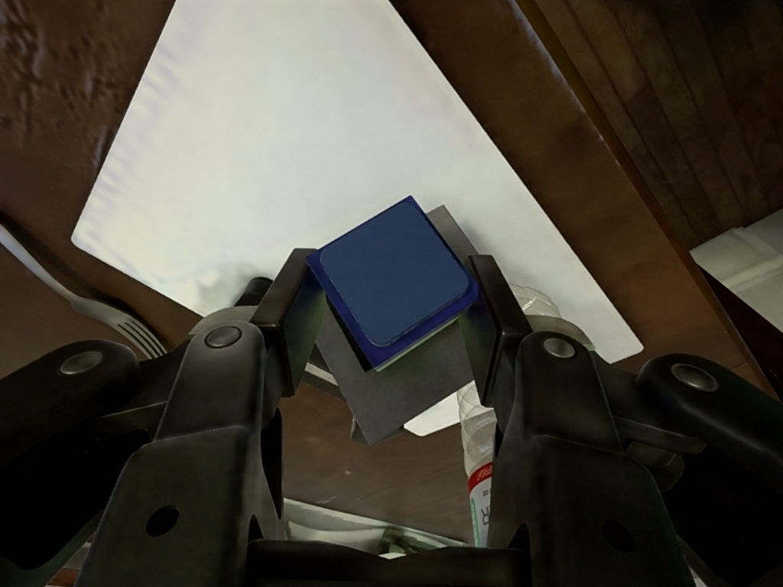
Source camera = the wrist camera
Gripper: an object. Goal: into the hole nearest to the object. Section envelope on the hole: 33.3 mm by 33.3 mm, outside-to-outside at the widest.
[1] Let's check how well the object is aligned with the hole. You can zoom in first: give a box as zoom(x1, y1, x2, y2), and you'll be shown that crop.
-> zoom(280, 170, 570, 460)
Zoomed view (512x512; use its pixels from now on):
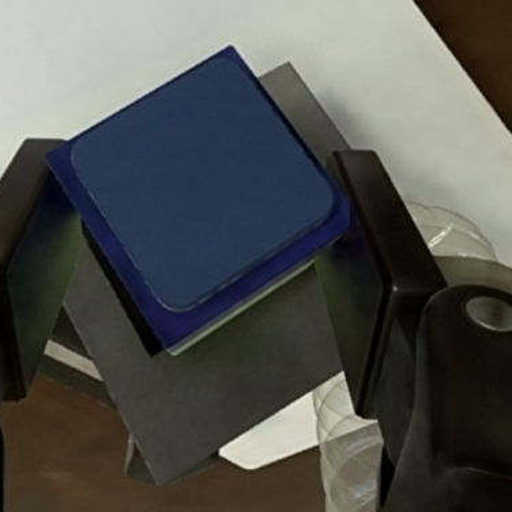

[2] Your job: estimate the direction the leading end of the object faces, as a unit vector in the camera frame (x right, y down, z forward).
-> [-0.01, 0.25, 0.97]

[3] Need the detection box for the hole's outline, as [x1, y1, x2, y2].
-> [69, 139, 295, 358]

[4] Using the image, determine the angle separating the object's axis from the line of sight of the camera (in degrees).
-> 12°

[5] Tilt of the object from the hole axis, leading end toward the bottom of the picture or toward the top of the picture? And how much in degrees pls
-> up, 3°

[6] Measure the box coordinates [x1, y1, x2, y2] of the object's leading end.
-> [87, 140, 309, 357]

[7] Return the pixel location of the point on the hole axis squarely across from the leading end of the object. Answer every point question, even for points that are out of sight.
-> (181, 240)

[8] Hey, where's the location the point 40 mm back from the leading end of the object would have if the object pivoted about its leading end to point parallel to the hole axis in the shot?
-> (203, 168)

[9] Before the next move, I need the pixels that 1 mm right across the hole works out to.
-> 5.0

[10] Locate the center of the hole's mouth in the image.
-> (181, 242)

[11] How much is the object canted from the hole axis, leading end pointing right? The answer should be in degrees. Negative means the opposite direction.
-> 0

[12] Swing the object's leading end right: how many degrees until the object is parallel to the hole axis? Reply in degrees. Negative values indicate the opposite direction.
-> 0

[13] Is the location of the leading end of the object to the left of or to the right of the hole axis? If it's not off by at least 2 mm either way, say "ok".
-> right

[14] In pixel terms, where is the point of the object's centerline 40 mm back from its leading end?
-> (201, 182)

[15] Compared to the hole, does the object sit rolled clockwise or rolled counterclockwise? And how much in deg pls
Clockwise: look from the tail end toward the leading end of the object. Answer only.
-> counterclockwise, 3°

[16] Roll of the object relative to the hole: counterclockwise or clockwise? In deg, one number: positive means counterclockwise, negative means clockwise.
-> +3

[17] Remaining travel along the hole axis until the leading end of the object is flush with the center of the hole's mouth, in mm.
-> Can't tell exactly from nearly end-on: probably 0 to 11 mm. A side view would help.

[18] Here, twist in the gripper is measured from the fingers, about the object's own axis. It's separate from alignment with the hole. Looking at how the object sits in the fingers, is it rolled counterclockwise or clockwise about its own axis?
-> counterclockwise

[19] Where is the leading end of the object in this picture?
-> (197, 243)

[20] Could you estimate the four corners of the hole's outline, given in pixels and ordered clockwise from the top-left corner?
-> (69, 213), (210, 139), (295, 272), (149, 358)

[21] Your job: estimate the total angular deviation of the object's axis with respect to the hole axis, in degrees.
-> 3°
